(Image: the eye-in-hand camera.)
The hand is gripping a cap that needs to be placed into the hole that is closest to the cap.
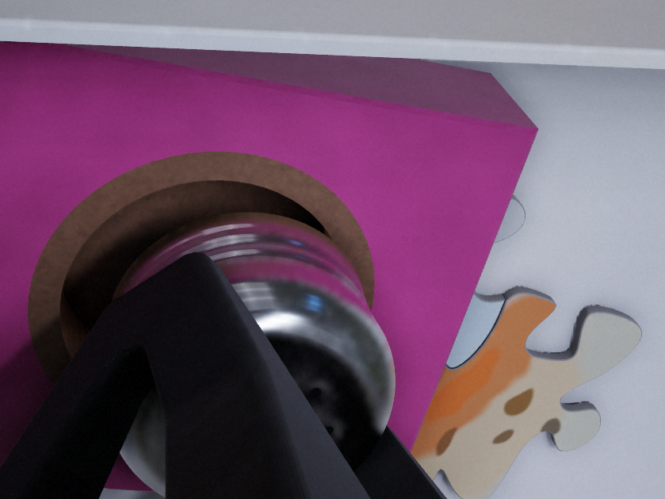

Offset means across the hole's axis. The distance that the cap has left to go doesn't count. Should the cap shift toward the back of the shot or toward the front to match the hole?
Toward the front
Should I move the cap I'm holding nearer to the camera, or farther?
I should move it nearer.
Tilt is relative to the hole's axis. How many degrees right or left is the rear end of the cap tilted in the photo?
2° left.
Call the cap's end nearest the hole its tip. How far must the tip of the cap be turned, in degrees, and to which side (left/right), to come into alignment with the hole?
2 degrees, left
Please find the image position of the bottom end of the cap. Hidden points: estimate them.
(237, 322)
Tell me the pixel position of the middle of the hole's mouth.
(206, 307)
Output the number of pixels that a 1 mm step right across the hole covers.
7.8
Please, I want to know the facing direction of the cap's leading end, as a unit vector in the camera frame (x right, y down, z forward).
[-0.17, -0.52, 0.83]
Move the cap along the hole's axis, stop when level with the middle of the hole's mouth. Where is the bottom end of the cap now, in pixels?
(236, 315)
